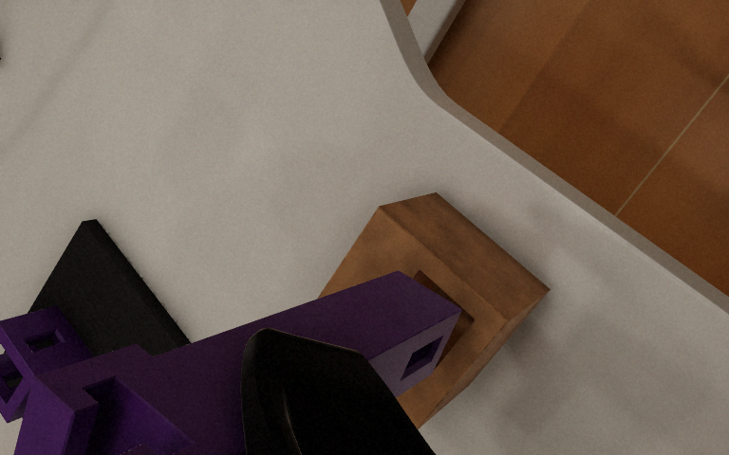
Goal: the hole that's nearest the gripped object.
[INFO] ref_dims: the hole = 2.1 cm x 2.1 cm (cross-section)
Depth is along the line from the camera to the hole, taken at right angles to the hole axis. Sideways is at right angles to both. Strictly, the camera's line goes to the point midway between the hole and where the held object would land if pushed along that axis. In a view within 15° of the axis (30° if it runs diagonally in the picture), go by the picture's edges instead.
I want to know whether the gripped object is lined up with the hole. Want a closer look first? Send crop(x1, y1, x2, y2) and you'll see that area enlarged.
crop(310, 175, 590, 455)
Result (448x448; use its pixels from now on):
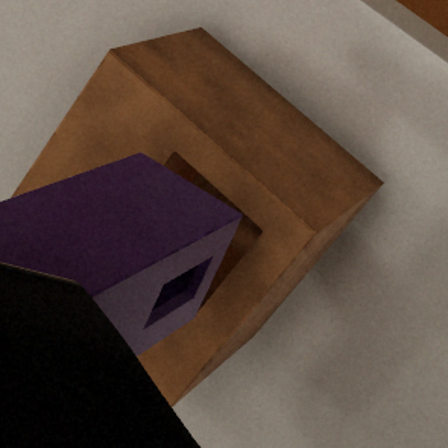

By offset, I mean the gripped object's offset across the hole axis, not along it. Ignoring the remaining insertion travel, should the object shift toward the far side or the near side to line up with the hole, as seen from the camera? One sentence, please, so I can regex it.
It should shift toward the far side.

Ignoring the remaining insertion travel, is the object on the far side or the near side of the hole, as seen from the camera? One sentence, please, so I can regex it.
It is on the near side.

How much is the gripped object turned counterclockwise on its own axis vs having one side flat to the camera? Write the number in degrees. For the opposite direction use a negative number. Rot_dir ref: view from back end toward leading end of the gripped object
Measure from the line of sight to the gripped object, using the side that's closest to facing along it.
35

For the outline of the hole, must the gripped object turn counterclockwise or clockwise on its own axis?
clockwise

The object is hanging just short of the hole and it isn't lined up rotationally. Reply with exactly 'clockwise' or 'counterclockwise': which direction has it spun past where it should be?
counterclockwise
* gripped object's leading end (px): [172, 232]
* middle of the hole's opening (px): [185, 232]
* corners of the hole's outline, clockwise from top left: [174, 150], [263, 230], [197, 313], [113, 233]
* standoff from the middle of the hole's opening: 16.8 mm
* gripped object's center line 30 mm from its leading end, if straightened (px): [78, 285]
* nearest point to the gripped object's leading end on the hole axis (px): [142, 257]
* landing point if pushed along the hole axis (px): [214, 208]
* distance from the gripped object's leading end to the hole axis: 7.4 mm
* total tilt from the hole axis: 2 degrees
